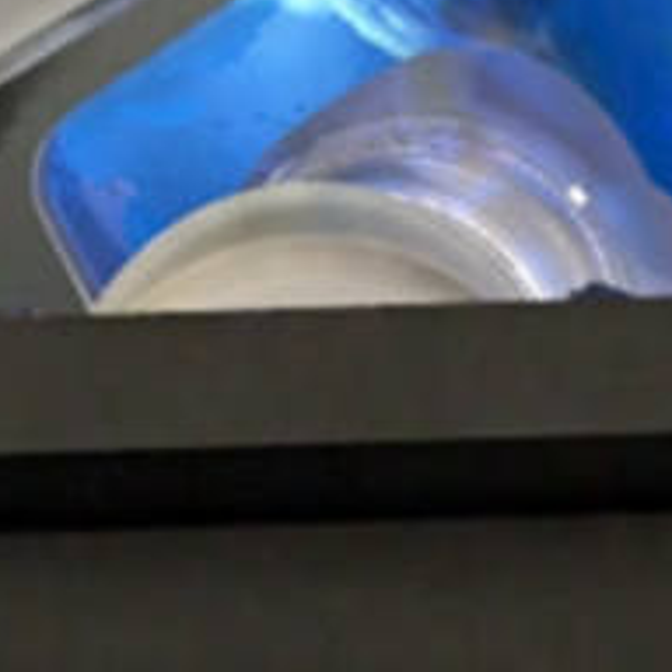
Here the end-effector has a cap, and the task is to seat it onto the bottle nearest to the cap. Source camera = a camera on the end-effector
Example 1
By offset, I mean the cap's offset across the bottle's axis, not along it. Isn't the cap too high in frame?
No
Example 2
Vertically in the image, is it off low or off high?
Low
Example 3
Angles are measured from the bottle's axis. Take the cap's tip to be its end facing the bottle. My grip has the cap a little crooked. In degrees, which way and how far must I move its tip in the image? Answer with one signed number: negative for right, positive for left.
-12°
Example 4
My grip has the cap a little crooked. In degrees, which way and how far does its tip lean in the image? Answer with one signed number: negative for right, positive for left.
12°
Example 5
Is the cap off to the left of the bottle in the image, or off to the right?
It's off to the left.
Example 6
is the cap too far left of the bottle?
yes
